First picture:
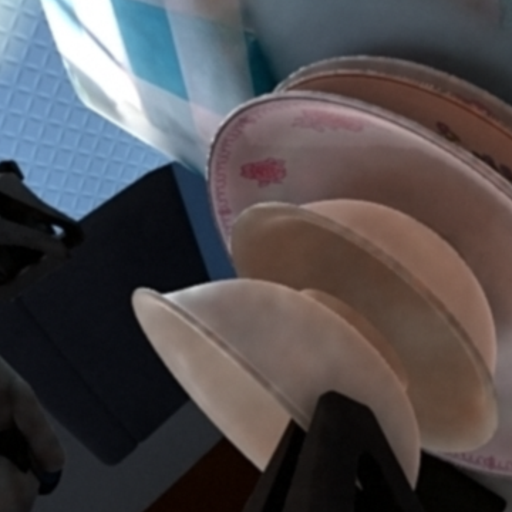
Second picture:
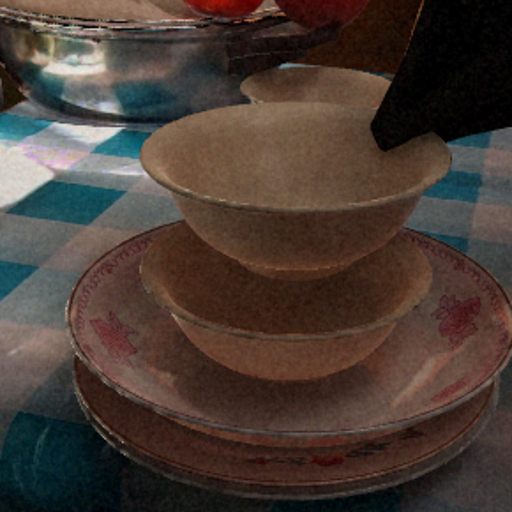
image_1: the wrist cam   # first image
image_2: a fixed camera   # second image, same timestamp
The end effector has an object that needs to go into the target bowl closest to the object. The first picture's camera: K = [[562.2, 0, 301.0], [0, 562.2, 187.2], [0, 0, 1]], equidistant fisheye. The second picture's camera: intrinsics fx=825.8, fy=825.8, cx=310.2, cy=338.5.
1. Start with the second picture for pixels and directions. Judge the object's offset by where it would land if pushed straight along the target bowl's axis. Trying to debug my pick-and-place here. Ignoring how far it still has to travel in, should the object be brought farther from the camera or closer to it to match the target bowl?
Closer

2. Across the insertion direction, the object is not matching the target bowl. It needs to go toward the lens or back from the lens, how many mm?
Toward the lens, 3 mm.

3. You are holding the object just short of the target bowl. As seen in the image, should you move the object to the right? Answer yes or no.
No

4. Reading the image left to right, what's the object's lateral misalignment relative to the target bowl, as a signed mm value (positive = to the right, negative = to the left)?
+3 mm
